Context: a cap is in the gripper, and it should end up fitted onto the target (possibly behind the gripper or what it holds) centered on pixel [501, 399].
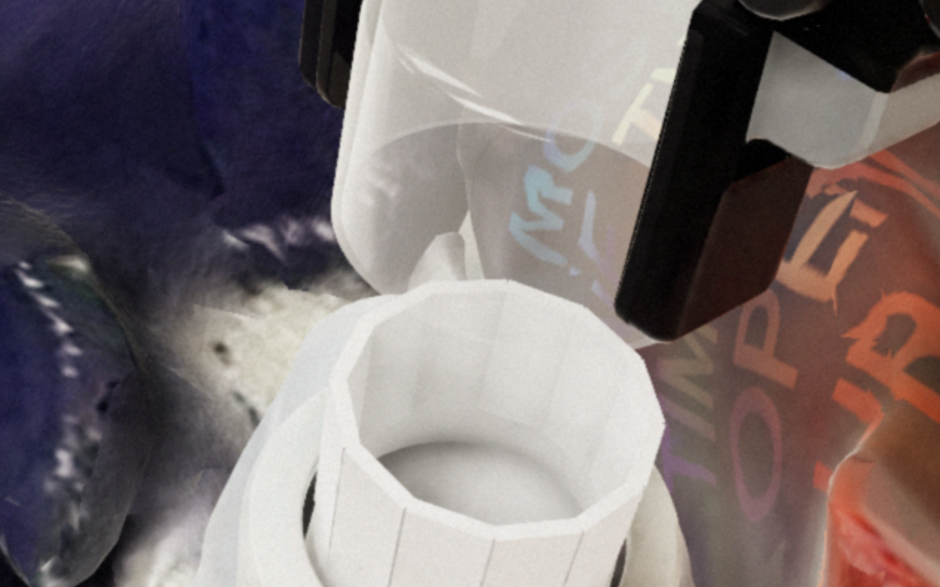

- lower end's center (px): (533,228)
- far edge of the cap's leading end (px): (561,128)
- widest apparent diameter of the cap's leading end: 398 px
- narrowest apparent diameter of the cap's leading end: 230 px
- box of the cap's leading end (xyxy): [331, 118, 724, 358]
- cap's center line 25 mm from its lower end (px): (572,34)
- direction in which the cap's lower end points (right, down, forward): [-0.23, 0.72, 0.65]
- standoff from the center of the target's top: 16 mm
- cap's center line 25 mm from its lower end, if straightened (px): (577,55)
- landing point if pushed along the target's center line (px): (509,322)
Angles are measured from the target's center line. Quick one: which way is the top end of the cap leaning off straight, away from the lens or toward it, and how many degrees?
Away from the lens, 8°
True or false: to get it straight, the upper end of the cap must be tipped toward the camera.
True
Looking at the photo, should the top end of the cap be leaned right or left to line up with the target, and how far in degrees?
Right, 2°
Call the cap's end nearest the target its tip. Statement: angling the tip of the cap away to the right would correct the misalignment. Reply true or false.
false
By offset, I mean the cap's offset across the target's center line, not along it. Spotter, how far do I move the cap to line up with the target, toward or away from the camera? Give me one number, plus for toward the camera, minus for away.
+13 mm
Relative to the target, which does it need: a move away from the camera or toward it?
toward
